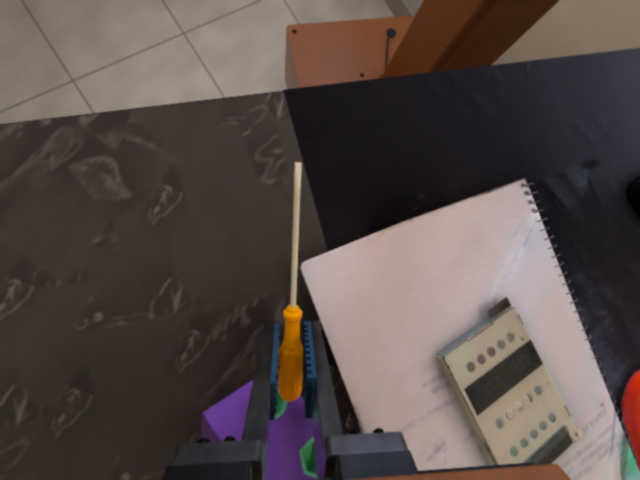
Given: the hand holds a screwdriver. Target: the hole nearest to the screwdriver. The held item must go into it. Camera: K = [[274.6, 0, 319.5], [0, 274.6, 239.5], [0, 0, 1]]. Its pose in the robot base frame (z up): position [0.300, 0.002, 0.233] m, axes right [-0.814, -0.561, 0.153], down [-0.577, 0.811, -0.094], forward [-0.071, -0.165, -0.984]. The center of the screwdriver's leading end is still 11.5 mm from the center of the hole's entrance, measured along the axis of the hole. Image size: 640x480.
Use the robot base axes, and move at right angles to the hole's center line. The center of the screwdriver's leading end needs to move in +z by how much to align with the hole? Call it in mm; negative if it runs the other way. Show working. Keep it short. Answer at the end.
Move right ≈ -11.7 mm, along [-0.89, -0.46, 0.07]
Move away from the camera ≈ 3.3 mm, along [0.16, -0.45, -0.88]
z: -11.7 × 0.07 + 3.3 × -0.88 = -3.7 mm
=> -3.7

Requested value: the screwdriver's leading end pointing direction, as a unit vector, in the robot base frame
[-0.53, 0.77, -0.37]

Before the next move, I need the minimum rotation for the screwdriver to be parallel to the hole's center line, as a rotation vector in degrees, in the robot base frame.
[-5, -5, -4]

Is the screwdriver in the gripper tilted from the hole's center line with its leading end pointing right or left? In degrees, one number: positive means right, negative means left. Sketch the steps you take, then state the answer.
Leading end at (290, 396)
50 mm back along its center line: (292, 321)
If it were straight, that would be at (300, 328)
The difference has a component of 8.5 px left
At about 1.88 px/mm, that's 8.5 / 1.88 = 4.5 mm
Its rear end leans asin(4.5 / 50) = 5° that way, so its leading end points right
=> 5

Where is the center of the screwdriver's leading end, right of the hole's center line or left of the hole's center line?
right

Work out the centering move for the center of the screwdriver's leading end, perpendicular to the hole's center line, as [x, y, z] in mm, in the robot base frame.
[10.8, 3.9, -3.7]

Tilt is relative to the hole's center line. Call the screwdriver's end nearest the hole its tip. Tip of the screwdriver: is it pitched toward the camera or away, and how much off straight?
Toward, 6°

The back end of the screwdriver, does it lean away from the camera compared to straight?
Yes

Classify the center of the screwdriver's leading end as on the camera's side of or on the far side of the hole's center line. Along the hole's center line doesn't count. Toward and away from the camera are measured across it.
camera's side

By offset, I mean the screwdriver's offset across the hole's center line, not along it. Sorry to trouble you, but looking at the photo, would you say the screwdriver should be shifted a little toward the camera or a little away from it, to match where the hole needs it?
away
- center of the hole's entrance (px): (269, 402)
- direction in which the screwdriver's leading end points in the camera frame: [-0.06, 0.96, 0.27]
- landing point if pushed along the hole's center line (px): (287, 409)
